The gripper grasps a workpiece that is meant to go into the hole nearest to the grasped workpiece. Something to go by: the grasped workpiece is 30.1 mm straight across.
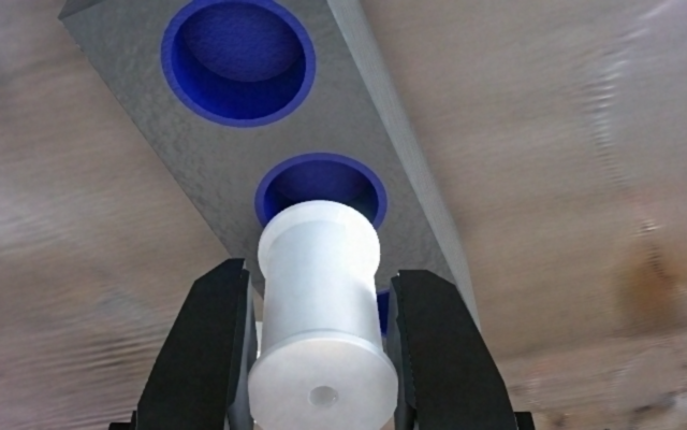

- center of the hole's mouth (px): (321, 205)
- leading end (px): (319, 251)
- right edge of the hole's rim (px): (378, 206)
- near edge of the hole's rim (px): (321, 159)
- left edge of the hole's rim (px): (263, 205)
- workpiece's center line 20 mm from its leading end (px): (320, 302)
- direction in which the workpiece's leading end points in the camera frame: [-0.04, -0.54, 0.84]
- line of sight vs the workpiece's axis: 35 degrees
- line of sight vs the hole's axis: 41 degrees
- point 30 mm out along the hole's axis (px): (321, 288)
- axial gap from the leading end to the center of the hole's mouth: 17.9 mm
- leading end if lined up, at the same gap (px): (321, 252)
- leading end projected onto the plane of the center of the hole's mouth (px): (319, 204)
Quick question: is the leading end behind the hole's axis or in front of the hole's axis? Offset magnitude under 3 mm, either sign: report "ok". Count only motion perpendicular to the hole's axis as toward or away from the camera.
ok
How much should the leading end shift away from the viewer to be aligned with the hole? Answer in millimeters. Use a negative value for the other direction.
0.5
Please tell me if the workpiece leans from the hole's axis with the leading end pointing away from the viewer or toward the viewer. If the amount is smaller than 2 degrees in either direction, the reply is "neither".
away
